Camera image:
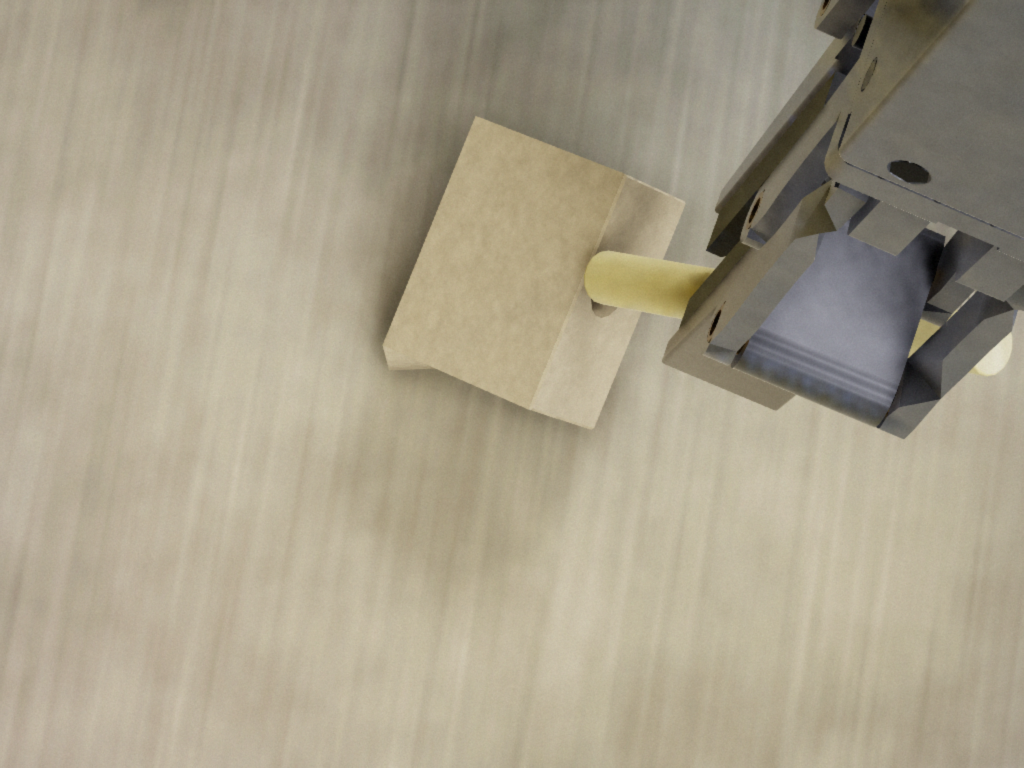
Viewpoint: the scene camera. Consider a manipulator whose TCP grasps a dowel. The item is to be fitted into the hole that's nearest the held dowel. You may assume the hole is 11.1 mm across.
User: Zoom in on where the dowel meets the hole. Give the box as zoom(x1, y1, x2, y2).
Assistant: zoom(490, 120, 760, 390)
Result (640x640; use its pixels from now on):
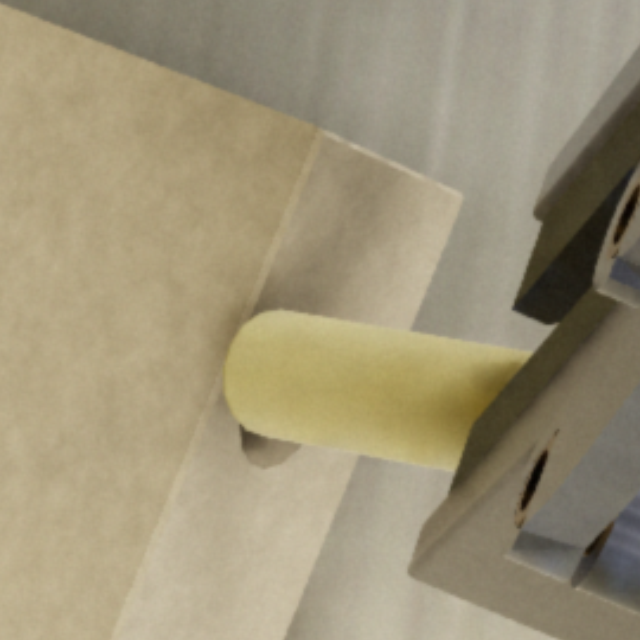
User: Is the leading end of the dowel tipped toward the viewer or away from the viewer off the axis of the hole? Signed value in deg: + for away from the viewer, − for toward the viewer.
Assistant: 19
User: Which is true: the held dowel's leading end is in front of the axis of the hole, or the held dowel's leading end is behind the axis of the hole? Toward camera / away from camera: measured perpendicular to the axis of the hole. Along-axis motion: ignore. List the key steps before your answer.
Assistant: Leading end at [268, 372], hole at [285, 397]
Gap along the axis ≈ 2.6 mm
Pushed straight in, it lands at [240, 360]
Its miss has a component of 55.8 px toward the viewer
Scale that way ≈ 6.92 px/mm
Offset = 55.8 / 6.92 = 8.1 mm
=> In front
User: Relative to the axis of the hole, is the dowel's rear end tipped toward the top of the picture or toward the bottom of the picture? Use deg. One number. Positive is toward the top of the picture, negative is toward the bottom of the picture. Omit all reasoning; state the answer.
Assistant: 8
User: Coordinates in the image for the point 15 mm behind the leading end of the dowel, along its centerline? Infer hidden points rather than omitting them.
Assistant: [402, 396]
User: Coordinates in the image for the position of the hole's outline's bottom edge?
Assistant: [256, 468]
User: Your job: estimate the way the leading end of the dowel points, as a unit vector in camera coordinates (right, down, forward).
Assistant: [-0.62, -0.14, 0.77]
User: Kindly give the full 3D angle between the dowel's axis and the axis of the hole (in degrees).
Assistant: 21
